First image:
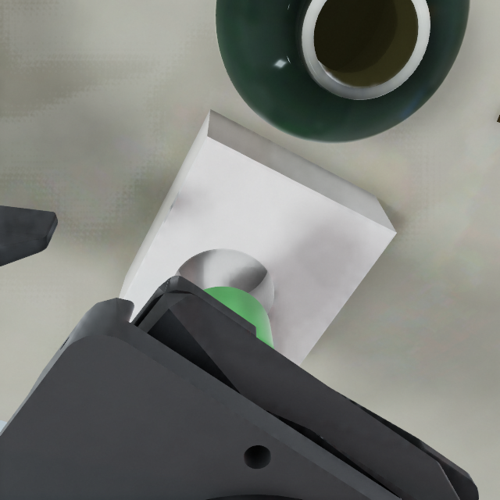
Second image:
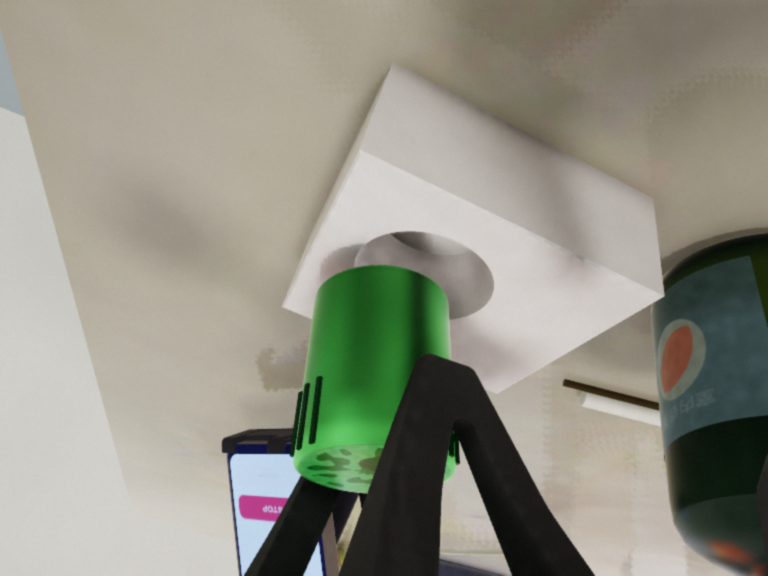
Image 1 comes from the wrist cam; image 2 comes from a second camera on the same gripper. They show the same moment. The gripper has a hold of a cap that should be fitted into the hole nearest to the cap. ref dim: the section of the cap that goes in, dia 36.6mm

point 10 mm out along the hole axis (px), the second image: (416, 308)
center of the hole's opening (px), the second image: (422, 280)
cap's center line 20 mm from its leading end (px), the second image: (378, 371)
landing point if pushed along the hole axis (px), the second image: (389, 275)
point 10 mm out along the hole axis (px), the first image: (222, 309)
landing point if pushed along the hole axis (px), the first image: (222, 314)
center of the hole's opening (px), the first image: (222, 294)
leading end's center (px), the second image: (381, 306)
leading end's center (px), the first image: (222, 331)

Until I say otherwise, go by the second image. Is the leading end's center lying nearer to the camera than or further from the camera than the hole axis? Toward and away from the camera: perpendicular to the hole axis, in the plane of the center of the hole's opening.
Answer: further

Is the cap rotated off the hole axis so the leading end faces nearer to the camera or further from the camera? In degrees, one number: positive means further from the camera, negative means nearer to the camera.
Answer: 2
